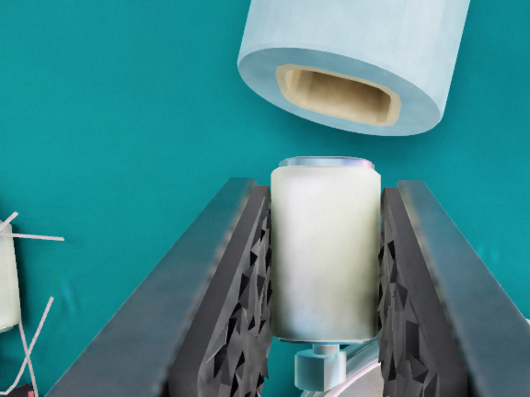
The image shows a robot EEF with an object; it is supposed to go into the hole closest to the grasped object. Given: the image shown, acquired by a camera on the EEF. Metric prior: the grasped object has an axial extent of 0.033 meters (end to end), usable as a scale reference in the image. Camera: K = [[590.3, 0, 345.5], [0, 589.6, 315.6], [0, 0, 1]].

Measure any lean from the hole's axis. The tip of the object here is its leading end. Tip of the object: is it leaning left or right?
Left.
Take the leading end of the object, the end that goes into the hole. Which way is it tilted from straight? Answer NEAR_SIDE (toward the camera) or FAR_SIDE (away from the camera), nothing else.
NEAR_SIDE
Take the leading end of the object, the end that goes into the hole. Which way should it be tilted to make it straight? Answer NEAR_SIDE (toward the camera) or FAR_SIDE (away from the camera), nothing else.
FAR_SIDE
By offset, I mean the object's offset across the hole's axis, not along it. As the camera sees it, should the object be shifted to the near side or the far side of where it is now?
the far side
